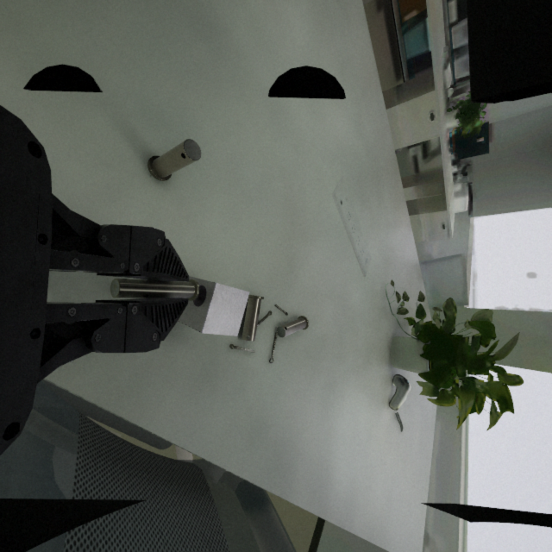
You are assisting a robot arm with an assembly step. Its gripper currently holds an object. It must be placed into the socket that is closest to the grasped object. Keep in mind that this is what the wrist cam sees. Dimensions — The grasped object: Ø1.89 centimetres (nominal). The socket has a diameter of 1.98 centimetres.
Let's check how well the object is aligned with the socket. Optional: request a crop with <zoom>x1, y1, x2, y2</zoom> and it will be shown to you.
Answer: <zoom>80, 220, 220, 360</zoom>
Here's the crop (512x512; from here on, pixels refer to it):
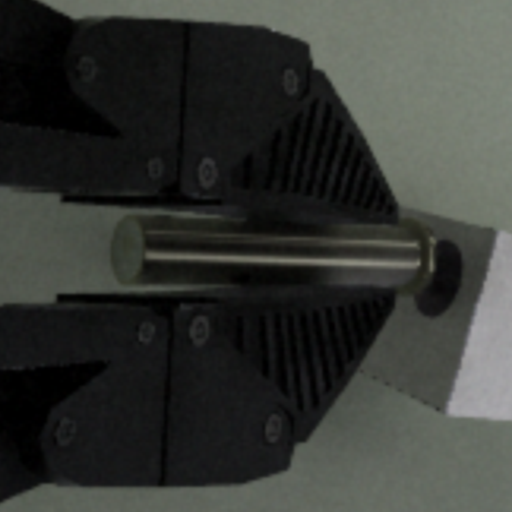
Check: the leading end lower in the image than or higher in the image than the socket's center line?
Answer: Higher
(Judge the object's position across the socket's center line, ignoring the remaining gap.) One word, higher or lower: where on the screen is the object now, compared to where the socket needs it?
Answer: higher
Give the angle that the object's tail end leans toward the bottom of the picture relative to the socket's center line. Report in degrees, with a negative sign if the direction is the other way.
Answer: 10
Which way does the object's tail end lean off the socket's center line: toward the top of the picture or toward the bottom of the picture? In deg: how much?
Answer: 10 deg down
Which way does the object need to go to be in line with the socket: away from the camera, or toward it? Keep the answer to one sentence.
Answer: It needs to go away from the camera.
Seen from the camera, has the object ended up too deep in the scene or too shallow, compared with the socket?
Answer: Too shallow
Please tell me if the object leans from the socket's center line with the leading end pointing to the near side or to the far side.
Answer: Far side
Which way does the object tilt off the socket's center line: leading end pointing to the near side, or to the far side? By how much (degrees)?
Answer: 6 deg to the far side
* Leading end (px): x=412, y=256
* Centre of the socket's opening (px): x=437, y=278
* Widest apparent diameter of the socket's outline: 80 px
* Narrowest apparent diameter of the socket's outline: 46 px
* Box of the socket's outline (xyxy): [413, 239, 462, 317]
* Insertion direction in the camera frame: [0.61, 0.24, 0.75]
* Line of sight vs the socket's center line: 56 deg
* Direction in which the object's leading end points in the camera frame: [0.56, 0.06, 0.82]
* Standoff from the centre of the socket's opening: 10.4 mm
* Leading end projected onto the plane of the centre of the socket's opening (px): x=449, y=265
